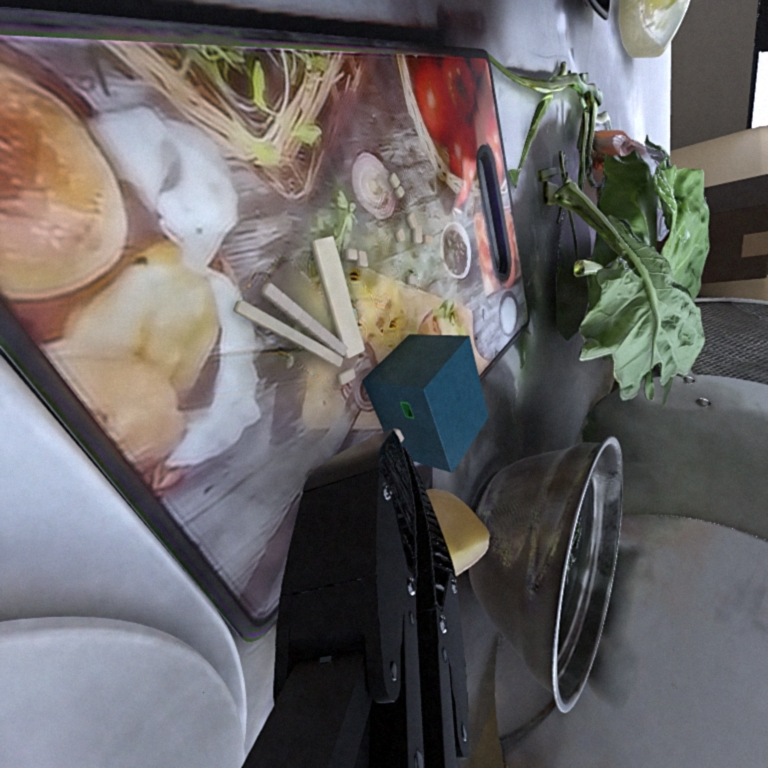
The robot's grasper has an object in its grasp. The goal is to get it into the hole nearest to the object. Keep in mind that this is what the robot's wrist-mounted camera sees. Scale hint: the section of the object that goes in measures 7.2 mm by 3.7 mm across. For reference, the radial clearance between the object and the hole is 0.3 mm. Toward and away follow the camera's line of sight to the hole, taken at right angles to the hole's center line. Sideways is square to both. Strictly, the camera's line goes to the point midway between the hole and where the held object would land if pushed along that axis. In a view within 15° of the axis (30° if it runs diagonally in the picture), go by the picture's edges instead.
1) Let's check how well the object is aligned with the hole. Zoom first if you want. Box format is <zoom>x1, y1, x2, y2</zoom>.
<zoom>350, 380, 450, 480</zoom>
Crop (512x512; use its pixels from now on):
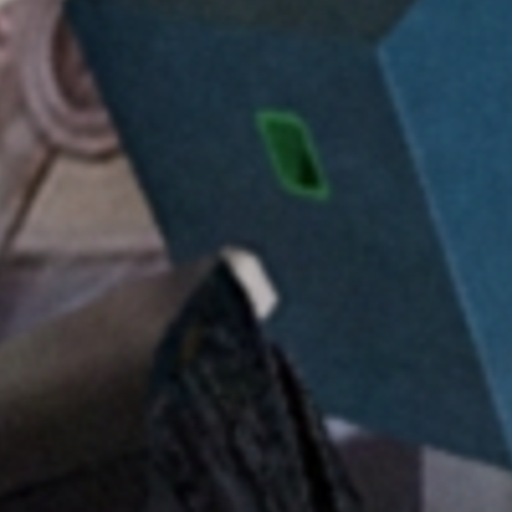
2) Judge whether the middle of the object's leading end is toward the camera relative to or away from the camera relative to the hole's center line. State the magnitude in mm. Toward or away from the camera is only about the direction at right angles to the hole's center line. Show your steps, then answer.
Leading end at [252, 270], hole at [292, 154]
Gap along the axis ≈ 10.9 mm
Pushed straight in, it lands at [317, 191]
Its miss has a component of 12.3 px away from the camera
Scale that way ≈ 6.17 px/mm
Offset = 12.3 / 6.17 = 2.0 mm
=> Away, 2.0 mm
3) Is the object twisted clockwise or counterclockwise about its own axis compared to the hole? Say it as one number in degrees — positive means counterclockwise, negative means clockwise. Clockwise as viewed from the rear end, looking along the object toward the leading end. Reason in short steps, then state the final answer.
Across its leading end, its midline runs from [237, 265] to [267, 275]
Matched to the hole, that would run from [237, 265] to [267, 275]
So it's rolled about 0°
=> 0
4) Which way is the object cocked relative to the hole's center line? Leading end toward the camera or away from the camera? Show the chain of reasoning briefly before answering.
If it were straight, the object would be seen about 59° from end-on
It's seen about 67° from end-on
Its rear end leans 67 - 59 = 8° away from the camera, so its leading end points toward the camera
=> Toward
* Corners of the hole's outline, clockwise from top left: [260, 117], [299, 124], [324, 191], [286, 183]
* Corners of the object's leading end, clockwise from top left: [224, 240], [254, 250], [280, 300], [251, 289]
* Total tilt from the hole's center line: 8 degrees
